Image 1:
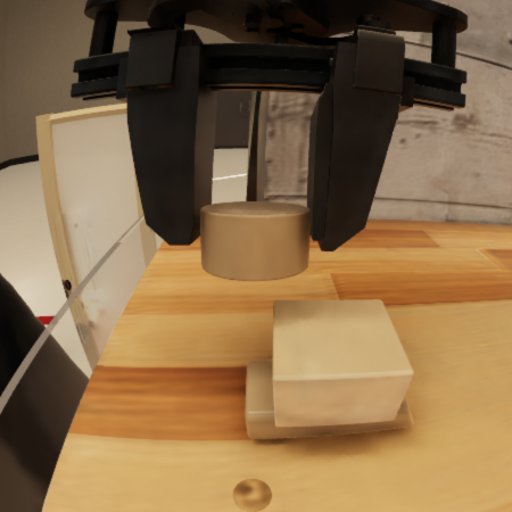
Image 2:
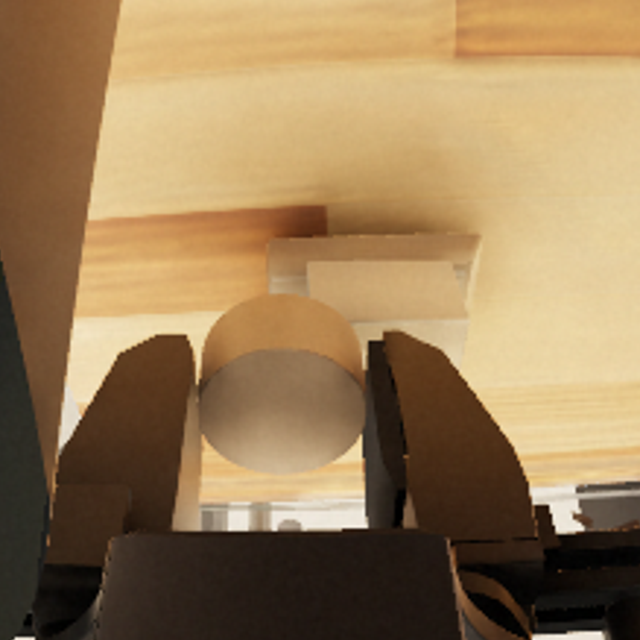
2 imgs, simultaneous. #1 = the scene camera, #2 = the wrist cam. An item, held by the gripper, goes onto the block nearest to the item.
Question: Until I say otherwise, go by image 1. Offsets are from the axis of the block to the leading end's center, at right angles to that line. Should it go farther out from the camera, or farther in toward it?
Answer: Farther in toward the camera, 15.0 mm.

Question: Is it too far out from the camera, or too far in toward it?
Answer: Too far out from the camera, 15.0 mm.

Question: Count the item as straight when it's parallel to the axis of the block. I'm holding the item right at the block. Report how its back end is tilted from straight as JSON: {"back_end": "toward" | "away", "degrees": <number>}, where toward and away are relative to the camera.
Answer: {"back_end": "away", "degrees": 10.3}

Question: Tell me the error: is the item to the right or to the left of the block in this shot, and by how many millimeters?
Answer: To the left, 19.9 millimeters
